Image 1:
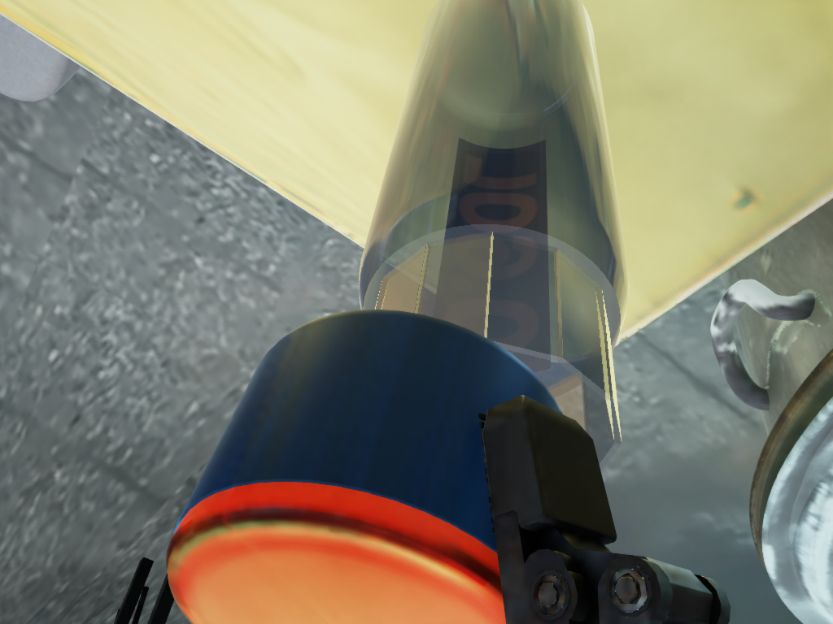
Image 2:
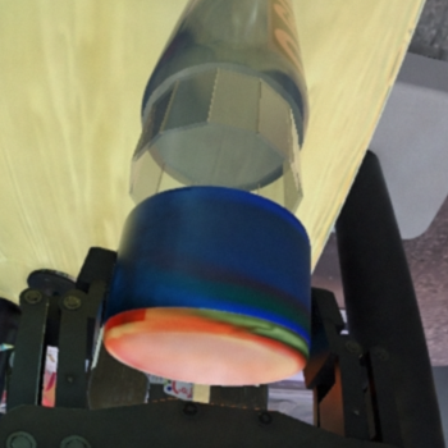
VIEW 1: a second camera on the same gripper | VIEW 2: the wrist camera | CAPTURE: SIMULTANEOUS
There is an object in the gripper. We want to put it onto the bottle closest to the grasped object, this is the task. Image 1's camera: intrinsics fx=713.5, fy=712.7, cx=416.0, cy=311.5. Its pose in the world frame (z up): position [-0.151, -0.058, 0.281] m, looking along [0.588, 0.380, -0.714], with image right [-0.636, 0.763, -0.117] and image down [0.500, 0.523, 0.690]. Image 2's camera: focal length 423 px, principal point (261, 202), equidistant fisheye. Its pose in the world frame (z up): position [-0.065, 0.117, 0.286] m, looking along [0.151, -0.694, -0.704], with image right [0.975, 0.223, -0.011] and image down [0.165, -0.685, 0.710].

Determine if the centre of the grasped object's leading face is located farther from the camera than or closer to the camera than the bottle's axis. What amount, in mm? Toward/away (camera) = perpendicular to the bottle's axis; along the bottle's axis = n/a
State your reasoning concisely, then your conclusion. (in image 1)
Image 1: leading end at (407, 433), bottle at (481, 433)
Image 2: leading end at (215, 245), bottle at (214, 195)
Let g be the gap along the axis, d the offset away from image 1's camera, and s the offset to the right in image 1
s ≈ -14.8 mm
In image 1 it looks 1.2 mm out along the axis: 0.8 g + 0.59 d + 0.04 s = 1.2
In image 2 it looks 16.6 mm out along the axis: 0.7 g - 0.4 d - 0.59 s = 16.6
Solving: g = 7.3 mm, d = -6.9 mm
So: 6.9 mm closer

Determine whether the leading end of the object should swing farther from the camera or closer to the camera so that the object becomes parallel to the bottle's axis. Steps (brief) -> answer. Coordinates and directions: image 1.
If it were straight, the object would be seen about 54° from end-on
It's seen about 51° from end-on
Its rear end leans 54 - 51 = 3° closer to the camera, so its leading end points farther from the camera
So: Closer

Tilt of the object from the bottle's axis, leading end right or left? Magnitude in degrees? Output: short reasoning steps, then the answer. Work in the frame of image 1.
Leading end at (407, 433)
30 mm back along its center line: (366, 571)
If it were straight, that would be at (384, 580)
The difference has a component of 18.7 px left
At about 6.05 px/mm, that's 18.7 / 6.05 = 3.1 mm
Its rear end leans asin(3.1 / 30) = 6° that way, so its leading end points right
So: 6 degrees right

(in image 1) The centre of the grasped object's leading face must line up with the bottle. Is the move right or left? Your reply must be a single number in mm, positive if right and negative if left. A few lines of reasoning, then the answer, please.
Leading end at (407, 433), bottle at (481, 433)
Gap along the axis ≈ 7.3 mm
Pushed straight on, it lands at (411, 404)
Its miss has a component of 72.0 px left
Scale that way ≈ 4.87 px/mm
Offset = 72.0 / 4.87 = 14.8 mm
So: 14.8
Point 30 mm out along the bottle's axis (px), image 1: (472, 570)
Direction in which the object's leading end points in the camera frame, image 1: [0.22, -0.62, 0.75]
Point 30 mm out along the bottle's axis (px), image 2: (204, 272)
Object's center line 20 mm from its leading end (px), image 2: (210, 299)
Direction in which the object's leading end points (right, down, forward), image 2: [0.03, -0.79, 0.61]
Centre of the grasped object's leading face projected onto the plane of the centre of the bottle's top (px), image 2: (217, 229)
